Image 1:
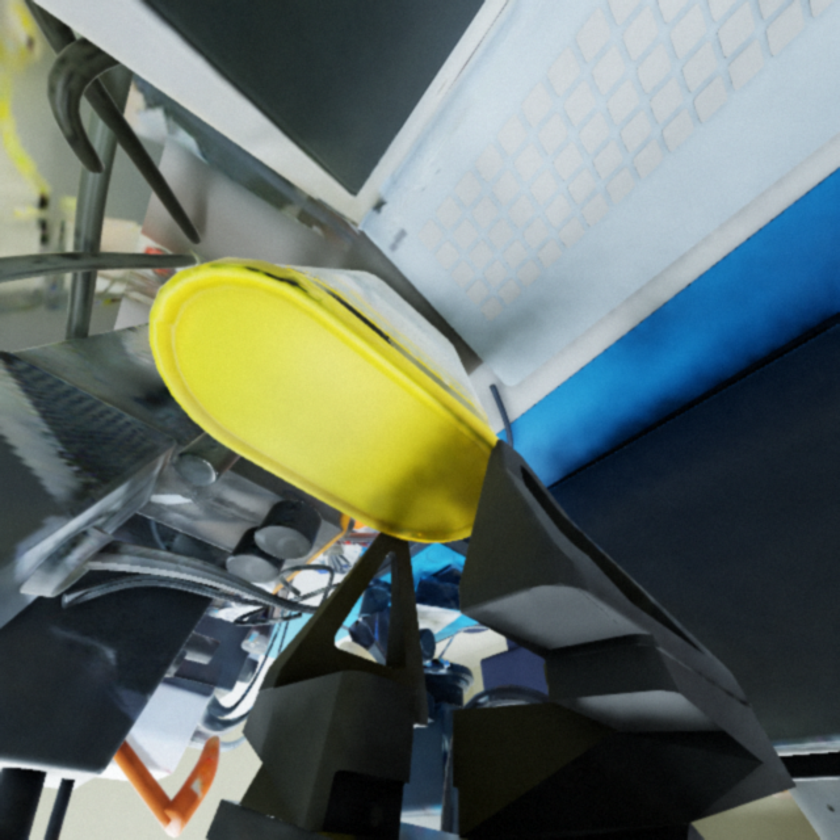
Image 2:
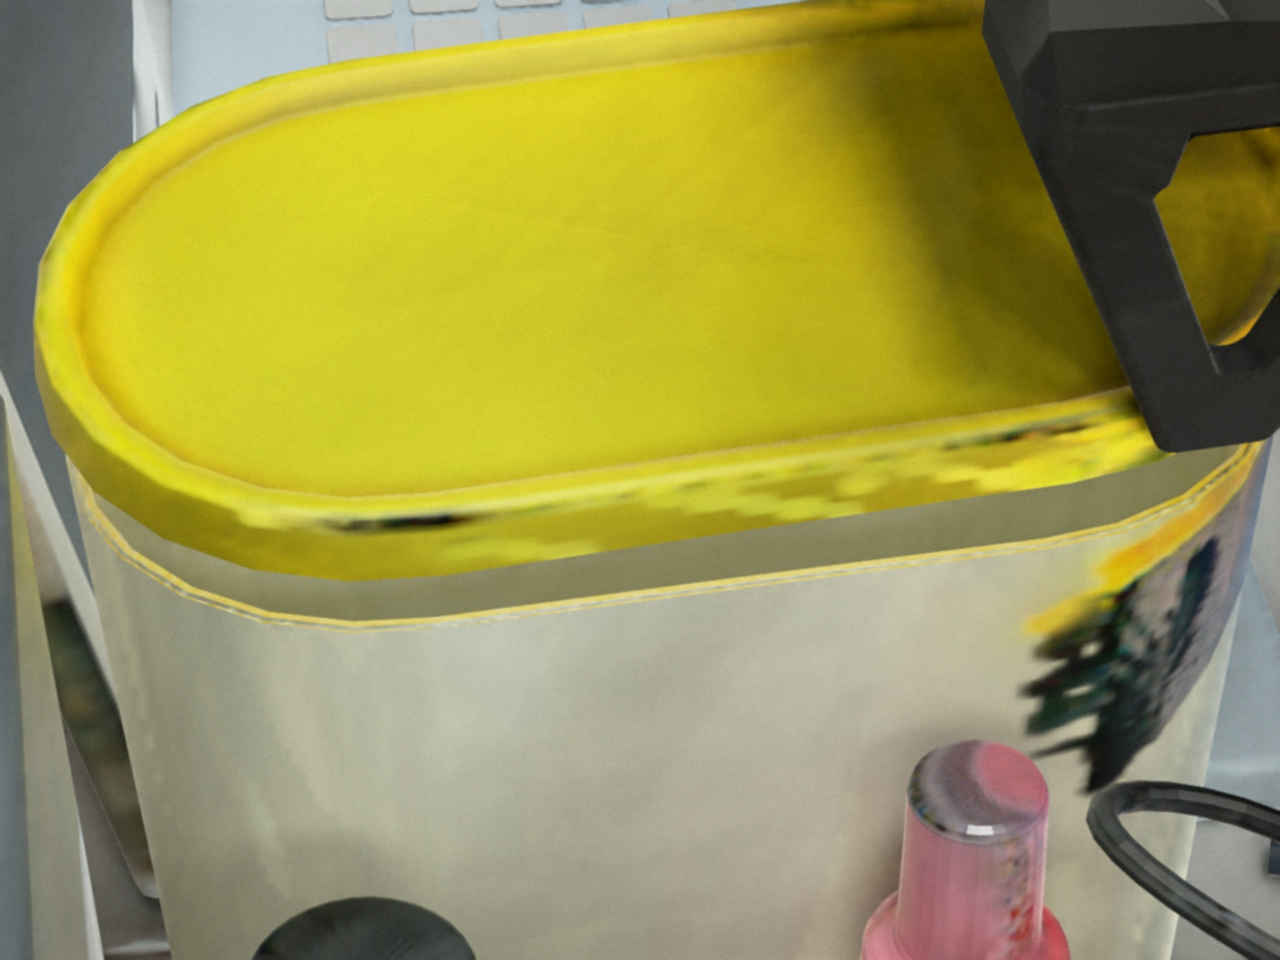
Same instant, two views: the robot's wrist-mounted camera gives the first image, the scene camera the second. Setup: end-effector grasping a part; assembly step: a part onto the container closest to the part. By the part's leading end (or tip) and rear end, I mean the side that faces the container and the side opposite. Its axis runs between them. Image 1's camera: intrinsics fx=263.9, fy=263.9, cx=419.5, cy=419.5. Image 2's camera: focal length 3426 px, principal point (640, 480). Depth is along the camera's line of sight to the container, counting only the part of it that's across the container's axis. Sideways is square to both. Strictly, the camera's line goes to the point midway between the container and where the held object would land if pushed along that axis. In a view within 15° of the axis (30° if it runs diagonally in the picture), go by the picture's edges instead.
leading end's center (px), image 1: (356, 431)
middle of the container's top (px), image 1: (363, 413)
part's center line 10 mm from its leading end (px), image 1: (349, 445)
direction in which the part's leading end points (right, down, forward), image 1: [0.10, -0.56, 0.82]
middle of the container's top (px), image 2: (679, 381)
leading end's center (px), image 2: (686, 292)
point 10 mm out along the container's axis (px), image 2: (679, 320)
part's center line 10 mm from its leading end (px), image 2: (686, 233)
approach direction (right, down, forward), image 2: [0.01, 0.77, 0.64]
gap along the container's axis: 15.2 mm
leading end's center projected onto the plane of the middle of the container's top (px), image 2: (686, 385)
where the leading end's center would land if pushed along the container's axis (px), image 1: (363, 415)
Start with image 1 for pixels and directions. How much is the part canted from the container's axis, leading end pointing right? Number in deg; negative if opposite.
2
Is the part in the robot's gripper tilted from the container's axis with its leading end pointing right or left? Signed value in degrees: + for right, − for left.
2
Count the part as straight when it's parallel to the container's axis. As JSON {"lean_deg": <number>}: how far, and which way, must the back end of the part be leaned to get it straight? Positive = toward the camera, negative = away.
{"lean_deg": 5}
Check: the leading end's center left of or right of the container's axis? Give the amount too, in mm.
0.4 mm right
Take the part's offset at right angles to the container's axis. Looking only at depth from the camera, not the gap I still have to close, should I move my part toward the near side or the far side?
Toward the near side.
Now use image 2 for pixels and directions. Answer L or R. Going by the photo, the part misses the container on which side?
R
